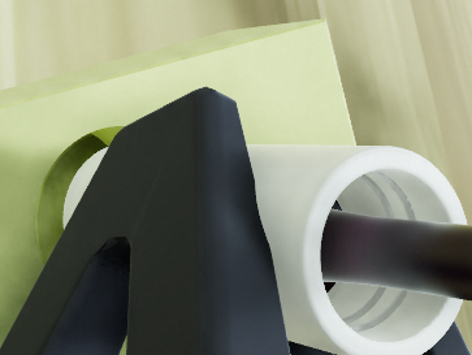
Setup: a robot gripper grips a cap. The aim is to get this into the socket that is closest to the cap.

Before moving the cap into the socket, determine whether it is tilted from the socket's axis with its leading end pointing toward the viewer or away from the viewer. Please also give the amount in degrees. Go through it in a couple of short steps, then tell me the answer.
If it were straight, the cap would be seen about 25° from end-on
It's seen about 31° from end-on
Its rear end leans 31 - 25 = 6° away from the viewer, so its leading end points toward the viewer
=> 6 degrees toward
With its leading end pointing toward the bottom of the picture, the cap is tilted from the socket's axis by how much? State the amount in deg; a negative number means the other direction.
1
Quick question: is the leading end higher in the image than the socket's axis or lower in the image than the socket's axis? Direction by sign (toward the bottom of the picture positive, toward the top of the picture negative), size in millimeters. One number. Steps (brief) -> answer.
Leading end at (126, 216), socket at (122, 220)
Gap along the axis ≈ 1.0 mm
Pushed straight in, it lands at (122, 215)
Its miss has a component of 4.2 px toward the top of the picture
Scale that way ≈ 9.34 px/mm
Offset = 4.2 / 9.34 = 0.4 mm
=> -0.4
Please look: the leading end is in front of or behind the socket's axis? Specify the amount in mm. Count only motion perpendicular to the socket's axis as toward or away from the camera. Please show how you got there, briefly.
Leading end at (126, 216), socket at (122, 220)
Gap along the axis ≈ 1.0 mm
Pushed straight in, it lands at (122, 215)
Its miss has a component of 1.0 px toward the viewer
Scale that way ≈ 8.44 px/mm
Offset = 1.0 / 8.44 = 0.1 mm
=> 0.1 mm in front
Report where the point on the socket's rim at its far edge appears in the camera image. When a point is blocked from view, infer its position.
(205, 235)
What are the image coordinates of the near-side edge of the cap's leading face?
(62, 204)
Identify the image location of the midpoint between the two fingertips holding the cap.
(250, 144)
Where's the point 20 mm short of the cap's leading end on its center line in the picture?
(235, 232)
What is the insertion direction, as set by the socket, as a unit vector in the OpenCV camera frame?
[-0.32, 0.09, 0.94]
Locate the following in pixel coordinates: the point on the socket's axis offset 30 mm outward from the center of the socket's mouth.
(270, 248)
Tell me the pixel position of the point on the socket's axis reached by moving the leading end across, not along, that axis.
(126, 221)
